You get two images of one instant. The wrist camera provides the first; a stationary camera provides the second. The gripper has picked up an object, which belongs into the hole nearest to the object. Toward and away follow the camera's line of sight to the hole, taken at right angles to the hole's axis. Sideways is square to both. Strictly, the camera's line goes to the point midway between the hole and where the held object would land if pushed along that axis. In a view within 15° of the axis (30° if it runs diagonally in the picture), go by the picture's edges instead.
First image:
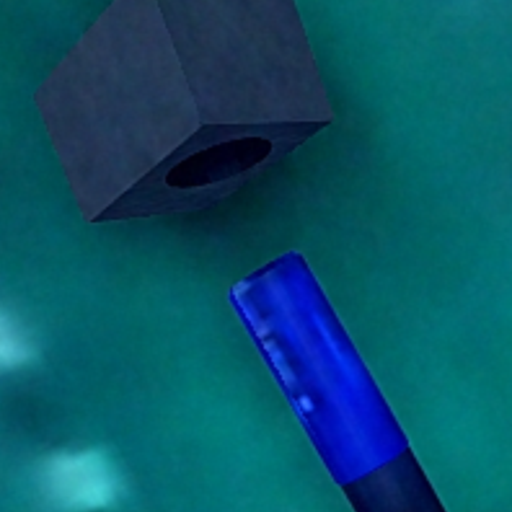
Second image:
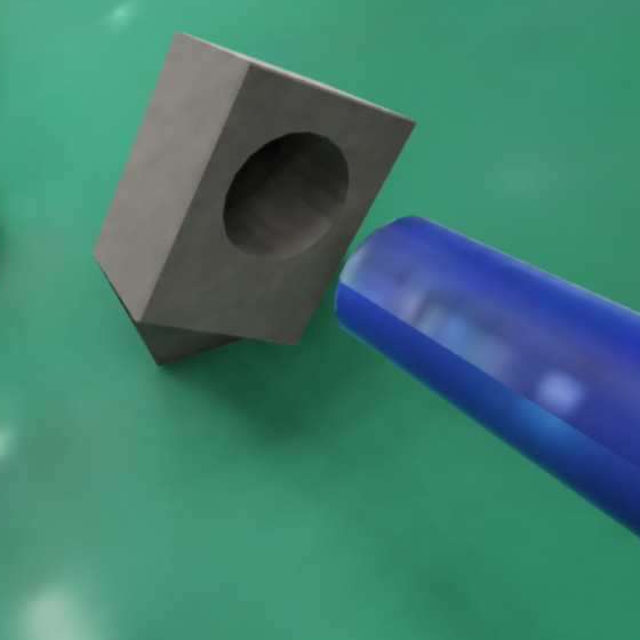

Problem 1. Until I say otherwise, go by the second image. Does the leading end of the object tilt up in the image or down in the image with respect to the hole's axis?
Down

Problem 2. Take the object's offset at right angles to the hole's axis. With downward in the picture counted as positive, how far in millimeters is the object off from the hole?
+0.7 mm

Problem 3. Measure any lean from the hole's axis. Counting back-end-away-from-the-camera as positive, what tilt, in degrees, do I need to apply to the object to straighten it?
-10 degrees

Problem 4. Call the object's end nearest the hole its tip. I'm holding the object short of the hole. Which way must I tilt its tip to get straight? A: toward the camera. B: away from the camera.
B

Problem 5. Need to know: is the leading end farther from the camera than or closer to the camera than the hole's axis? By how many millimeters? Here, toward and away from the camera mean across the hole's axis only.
1.9 mm farther
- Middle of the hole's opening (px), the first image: [219, 163]
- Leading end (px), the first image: [261, 270]
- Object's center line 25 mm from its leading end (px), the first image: [329, 387]
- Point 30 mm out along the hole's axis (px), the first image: [279, 324]
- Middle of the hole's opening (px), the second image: [287, 199]
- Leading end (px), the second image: [378, 272]
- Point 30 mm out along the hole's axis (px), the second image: [437, 307]
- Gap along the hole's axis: 19.4 mm
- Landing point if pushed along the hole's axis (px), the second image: [292, 209]
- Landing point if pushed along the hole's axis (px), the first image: [222, 165]
